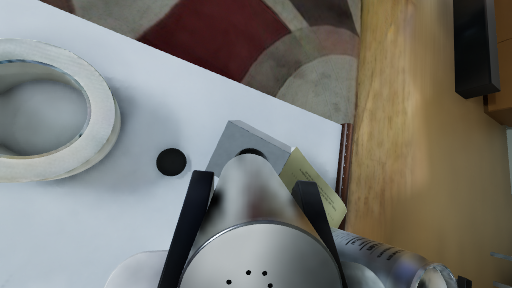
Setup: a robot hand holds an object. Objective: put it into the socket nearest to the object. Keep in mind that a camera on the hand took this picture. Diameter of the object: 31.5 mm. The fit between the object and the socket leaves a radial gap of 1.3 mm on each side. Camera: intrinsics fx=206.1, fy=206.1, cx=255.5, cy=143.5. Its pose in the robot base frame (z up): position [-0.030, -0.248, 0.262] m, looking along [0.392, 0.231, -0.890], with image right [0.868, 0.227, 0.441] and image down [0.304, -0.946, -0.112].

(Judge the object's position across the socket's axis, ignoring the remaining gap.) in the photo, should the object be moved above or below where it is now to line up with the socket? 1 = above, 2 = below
2

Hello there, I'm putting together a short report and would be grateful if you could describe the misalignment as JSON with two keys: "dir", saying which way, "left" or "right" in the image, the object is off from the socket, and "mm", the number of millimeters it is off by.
{"dir": "right", "mm": 13}

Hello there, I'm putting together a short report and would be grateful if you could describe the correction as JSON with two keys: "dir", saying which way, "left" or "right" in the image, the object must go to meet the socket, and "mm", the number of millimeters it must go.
{"dir": "left", "mm": 13}

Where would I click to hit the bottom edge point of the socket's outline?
[250, 185]

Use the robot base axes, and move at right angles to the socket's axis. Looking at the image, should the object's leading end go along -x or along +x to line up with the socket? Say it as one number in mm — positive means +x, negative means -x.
-7

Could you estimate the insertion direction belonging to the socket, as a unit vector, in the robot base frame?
[0.50, 0.38, -0.78]

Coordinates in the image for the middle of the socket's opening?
[250, 166]

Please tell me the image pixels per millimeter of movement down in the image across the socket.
1.1

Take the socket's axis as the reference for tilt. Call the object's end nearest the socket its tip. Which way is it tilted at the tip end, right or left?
left

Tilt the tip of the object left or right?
Right

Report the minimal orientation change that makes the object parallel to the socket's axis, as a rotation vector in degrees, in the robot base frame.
[6, -13, -3]

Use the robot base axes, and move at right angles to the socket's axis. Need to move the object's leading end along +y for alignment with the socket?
no

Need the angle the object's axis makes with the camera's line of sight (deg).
17°

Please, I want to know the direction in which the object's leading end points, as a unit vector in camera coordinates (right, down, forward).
[-0.07, -0.11, 0.99]

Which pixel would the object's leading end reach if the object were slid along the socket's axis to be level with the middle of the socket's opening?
[264, 158]

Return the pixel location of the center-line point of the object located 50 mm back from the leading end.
[253, 226]
